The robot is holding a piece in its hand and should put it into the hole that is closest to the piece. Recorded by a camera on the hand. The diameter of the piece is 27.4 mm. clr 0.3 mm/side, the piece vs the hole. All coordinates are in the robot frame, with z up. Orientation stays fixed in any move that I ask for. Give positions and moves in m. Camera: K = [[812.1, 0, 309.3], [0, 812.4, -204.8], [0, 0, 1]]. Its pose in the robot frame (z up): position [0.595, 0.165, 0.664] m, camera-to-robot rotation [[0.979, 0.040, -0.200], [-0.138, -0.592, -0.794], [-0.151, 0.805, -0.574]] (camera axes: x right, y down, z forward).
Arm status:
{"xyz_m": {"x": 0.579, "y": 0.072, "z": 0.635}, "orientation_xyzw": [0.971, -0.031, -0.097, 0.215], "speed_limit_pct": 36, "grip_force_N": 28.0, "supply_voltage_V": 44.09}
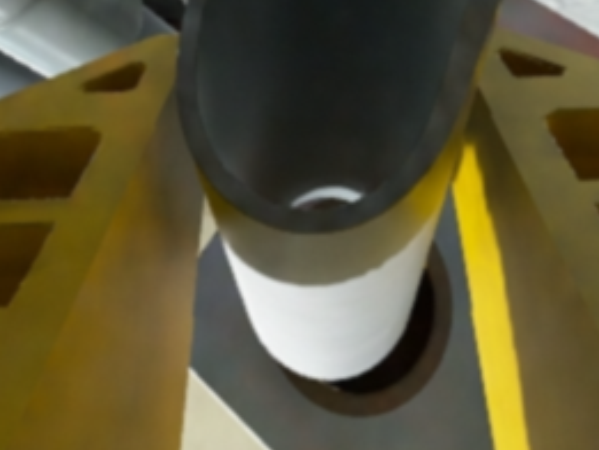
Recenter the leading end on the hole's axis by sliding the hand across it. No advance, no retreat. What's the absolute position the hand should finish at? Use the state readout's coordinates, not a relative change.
{"x": 0.582, "y": 0.072, "z": 0.636}
